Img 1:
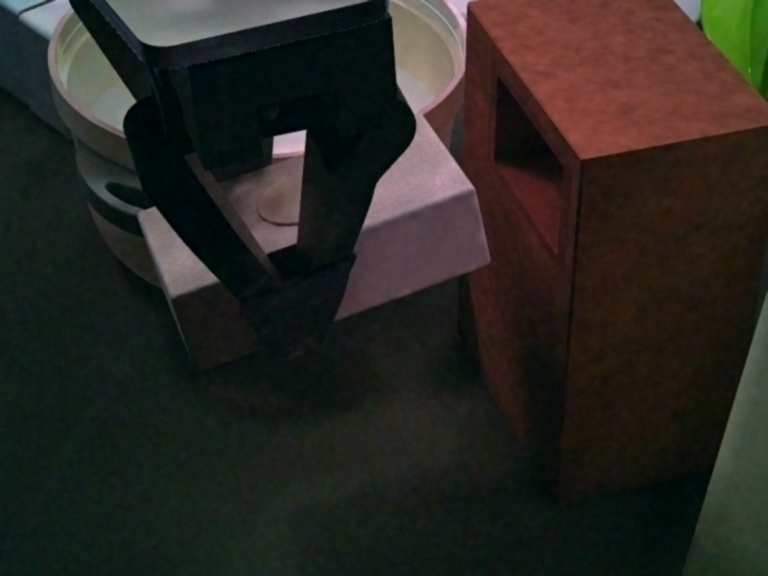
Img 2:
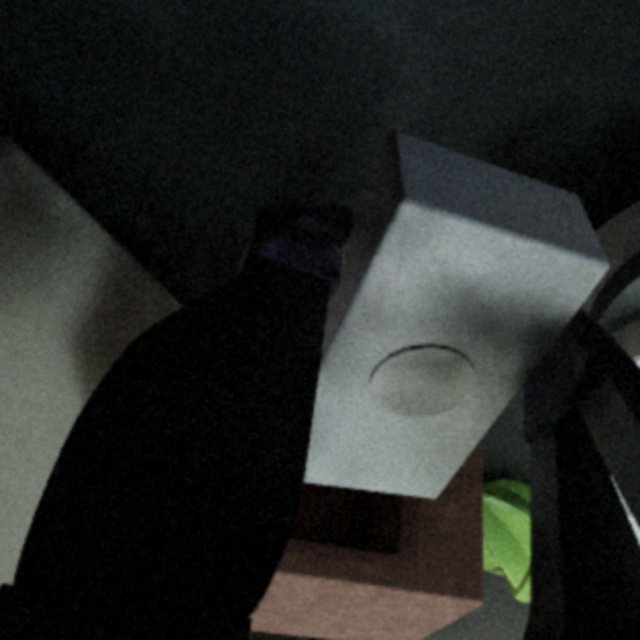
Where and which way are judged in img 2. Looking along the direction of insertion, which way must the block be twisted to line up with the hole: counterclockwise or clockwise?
clockwise
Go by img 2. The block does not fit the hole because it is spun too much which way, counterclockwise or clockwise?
counterclockwise
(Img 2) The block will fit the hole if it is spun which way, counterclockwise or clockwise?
clockwise
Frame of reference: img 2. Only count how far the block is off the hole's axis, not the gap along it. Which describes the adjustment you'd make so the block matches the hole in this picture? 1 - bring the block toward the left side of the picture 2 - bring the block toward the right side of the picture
1
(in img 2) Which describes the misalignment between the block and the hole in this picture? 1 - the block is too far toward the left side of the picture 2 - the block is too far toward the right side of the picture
2
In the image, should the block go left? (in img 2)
Yes
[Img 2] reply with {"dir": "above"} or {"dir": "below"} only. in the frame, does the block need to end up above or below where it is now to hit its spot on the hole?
{"dir": "below"}
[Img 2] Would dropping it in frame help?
Yes
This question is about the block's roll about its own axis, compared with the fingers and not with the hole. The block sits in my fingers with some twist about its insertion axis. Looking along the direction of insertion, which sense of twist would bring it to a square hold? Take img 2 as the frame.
Clockwise
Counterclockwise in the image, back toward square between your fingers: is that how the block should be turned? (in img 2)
No
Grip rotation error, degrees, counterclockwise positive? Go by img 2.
+7.0°
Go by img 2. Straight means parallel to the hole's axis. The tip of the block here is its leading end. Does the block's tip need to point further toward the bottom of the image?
No
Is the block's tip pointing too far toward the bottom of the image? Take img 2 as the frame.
Yes
